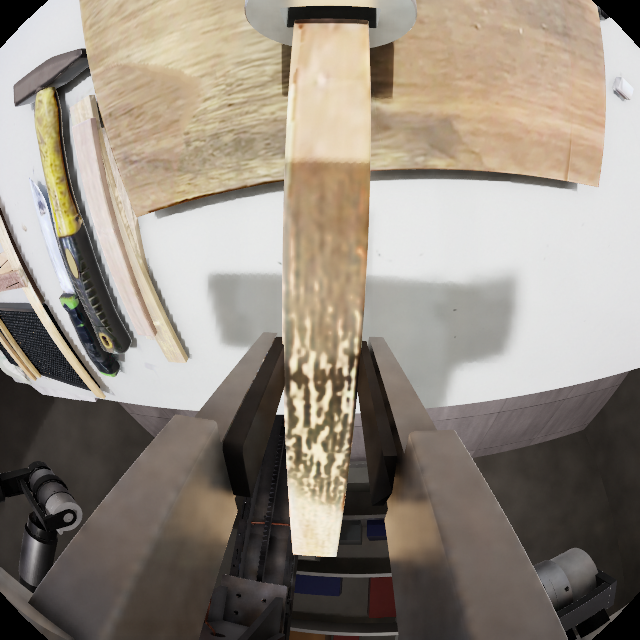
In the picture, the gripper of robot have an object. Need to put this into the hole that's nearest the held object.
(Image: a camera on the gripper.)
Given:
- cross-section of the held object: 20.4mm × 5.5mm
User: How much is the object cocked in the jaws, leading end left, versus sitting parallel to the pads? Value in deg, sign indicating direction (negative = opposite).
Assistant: 0.1
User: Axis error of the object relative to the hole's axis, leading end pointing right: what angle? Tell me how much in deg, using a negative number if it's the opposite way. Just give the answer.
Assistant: -0.1
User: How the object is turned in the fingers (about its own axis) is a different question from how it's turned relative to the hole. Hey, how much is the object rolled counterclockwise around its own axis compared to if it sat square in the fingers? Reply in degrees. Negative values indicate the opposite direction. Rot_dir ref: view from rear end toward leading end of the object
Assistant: 0.7
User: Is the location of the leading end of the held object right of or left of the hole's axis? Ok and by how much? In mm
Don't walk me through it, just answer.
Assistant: 0.3 mm right
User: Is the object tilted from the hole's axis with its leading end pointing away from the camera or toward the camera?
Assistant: Away
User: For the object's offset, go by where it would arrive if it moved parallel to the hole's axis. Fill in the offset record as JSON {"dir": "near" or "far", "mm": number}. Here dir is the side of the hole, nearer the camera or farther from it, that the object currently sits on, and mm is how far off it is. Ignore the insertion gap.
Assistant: {"dir": "far", "mm": 3.6}
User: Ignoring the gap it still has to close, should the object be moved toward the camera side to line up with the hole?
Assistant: Yes
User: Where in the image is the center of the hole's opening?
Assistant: (330,16)
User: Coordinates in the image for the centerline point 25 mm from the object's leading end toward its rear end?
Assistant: (329,88)
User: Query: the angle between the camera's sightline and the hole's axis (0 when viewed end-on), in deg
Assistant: 53.6
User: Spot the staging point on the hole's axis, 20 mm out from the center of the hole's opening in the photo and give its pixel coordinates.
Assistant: (329,71)
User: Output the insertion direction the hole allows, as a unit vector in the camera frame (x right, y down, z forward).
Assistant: [0.03, -0.91, -0.40]
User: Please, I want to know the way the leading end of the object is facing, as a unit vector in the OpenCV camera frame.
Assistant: [0.03, -0.96, -0.28]
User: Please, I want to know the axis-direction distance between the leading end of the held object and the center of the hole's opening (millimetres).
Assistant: 0.4
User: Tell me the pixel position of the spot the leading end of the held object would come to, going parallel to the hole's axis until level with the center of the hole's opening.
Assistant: (331,22)
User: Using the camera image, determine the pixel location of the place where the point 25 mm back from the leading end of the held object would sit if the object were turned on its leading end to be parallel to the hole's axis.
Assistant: (329,93)
